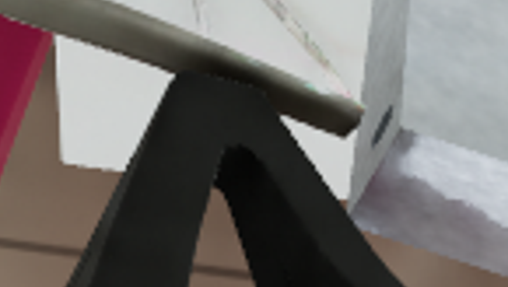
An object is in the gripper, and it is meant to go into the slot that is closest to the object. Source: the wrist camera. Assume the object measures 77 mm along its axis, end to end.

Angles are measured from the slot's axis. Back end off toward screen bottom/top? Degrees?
Toward screen top, 1.5°

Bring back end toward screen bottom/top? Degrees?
Toward screen bottom, 1.5°

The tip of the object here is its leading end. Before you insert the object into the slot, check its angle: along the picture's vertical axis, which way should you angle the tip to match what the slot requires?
Up

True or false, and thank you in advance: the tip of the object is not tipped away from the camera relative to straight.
False

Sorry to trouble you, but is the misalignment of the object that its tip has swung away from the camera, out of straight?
Yes

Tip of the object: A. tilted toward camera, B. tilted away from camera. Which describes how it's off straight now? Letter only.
B
